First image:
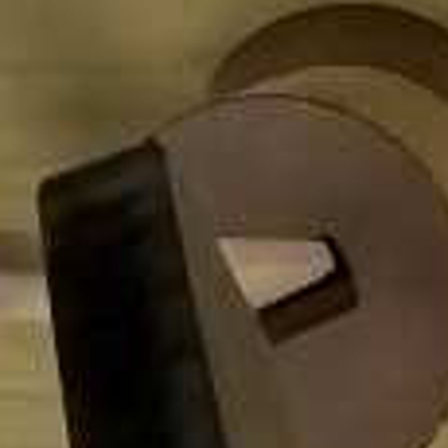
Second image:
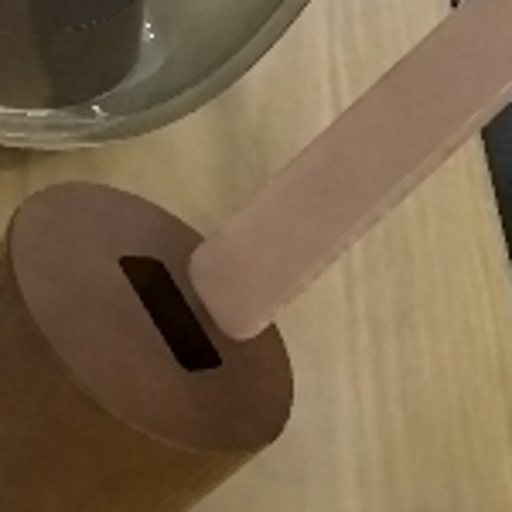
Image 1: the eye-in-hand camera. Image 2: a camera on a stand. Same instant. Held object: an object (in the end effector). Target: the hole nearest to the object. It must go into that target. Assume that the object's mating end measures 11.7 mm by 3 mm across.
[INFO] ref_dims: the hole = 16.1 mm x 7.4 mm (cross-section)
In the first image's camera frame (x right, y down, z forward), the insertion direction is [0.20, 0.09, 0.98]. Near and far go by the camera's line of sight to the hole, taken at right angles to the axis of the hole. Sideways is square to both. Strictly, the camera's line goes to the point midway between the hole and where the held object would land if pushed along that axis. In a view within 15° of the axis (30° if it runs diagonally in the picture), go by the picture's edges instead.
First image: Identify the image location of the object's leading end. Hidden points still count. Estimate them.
(279, 280)

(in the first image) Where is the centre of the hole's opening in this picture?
(271, 301)

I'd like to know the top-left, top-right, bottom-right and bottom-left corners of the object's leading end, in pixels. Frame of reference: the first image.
(222, 290), (324, 240), (338, 270), (235, 320)

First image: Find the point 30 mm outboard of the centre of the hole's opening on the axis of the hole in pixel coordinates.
(203, 366)

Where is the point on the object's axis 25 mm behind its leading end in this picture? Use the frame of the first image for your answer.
(209, 279)

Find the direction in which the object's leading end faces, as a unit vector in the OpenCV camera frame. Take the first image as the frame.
[0.24, 0.25, 0.94]

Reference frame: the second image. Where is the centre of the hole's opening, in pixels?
(171, 312)

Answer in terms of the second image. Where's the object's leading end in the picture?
(209, 307)

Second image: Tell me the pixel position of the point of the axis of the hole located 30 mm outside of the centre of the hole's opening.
(353, 92)

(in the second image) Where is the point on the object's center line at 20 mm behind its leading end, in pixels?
(346, 181)

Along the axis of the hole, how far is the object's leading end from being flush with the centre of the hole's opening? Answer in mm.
4 mm

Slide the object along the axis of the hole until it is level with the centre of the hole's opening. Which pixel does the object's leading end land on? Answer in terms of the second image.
(191, 328)

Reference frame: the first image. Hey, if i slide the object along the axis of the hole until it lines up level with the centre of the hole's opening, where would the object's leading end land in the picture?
(287, 274)

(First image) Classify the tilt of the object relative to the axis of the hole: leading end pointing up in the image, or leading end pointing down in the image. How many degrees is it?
9° down

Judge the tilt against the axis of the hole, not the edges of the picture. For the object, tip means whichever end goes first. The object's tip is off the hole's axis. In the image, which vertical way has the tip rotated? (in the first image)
Down

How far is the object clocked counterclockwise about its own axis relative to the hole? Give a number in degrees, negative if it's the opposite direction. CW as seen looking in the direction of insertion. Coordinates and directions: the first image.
2

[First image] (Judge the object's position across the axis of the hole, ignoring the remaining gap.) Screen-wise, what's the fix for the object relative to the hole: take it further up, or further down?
Take it further down on the screen.

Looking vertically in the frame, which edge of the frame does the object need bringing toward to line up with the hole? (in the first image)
The bottom edge

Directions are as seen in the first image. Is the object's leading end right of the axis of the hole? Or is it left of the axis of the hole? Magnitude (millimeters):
1 mm right
